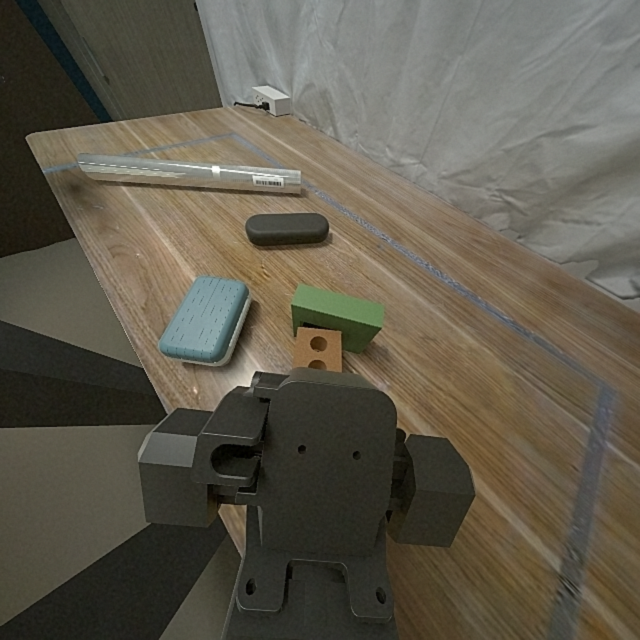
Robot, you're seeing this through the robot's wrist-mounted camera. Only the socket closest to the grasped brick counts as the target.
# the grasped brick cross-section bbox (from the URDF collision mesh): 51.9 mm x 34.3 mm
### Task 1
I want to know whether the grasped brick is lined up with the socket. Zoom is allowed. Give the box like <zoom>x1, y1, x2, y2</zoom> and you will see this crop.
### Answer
<zoom>260, 280, 360, 380</zoom>
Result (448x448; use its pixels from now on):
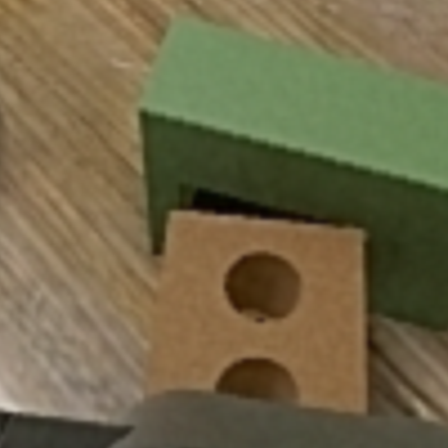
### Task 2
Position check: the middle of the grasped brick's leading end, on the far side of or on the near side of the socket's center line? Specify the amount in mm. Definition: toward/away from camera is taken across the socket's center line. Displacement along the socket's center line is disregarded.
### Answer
Can't tell exactly from this view: somewhere between 13.0 mm to the near side and 0.0 mm. A closer look or another angle would help.
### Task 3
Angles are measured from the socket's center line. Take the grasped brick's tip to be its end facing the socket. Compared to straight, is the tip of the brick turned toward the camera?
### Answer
No
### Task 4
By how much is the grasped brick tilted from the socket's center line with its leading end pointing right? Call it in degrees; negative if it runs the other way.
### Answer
-10.3
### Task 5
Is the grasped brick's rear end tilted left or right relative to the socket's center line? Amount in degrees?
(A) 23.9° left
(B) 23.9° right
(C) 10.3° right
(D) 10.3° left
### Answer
C
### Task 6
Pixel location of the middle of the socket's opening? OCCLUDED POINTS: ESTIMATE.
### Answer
[267, 234]
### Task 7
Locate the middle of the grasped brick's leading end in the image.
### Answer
[261, 250]
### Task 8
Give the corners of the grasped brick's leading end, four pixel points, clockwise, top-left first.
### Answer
[169, 208], [364, 228], [341, 288], [168, 271]
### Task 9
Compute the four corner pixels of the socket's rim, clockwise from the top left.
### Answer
[178, 182], [369, 232], [346, 281], [179, 237]
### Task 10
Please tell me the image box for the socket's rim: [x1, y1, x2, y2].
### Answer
[178, 182, 369, 281]
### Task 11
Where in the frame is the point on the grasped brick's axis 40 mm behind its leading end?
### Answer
[252, 387]
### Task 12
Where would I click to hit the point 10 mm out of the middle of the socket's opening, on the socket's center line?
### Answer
[259, 265]
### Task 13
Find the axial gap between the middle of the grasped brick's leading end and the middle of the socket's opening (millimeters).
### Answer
8.1 mm
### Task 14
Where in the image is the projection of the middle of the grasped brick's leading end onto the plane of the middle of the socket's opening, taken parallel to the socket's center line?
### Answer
[268, 225]
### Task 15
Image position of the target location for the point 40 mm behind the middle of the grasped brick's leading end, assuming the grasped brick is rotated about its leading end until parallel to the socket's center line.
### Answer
[223, 387]
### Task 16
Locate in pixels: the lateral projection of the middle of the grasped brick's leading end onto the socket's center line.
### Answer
[261, 259]
